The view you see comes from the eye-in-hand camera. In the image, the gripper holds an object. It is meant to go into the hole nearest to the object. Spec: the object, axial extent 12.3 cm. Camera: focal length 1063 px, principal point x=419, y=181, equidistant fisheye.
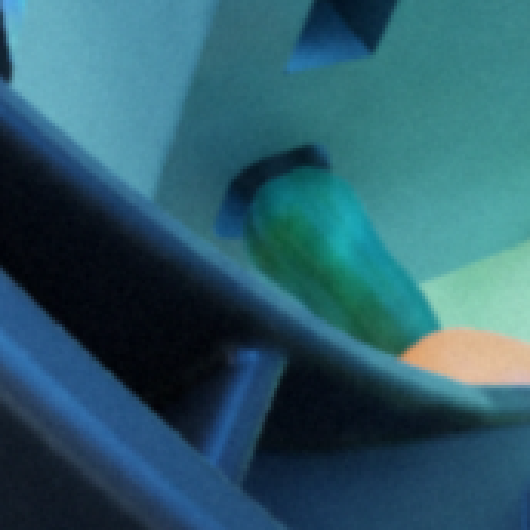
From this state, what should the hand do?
Tilt the object's rear end 3° to the left and 6° nearer to the camera, pivoting on its leading end. Move the object 6.7 mm further from the camera. Then guide it straight in.

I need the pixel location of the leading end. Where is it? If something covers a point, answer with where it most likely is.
x=272, y=190

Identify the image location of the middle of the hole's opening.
x=272, y=192

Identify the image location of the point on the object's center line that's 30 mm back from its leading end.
x=408, y=356

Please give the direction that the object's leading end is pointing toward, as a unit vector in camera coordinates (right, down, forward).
[-0.63, -0.72, 0.29]

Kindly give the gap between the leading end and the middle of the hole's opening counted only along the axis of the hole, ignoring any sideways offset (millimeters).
3.2 mm

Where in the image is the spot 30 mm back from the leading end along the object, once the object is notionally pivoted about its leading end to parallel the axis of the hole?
x=396, y=358

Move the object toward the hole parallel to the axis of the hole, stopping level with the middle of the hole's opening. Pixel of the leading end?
x=261, y=174
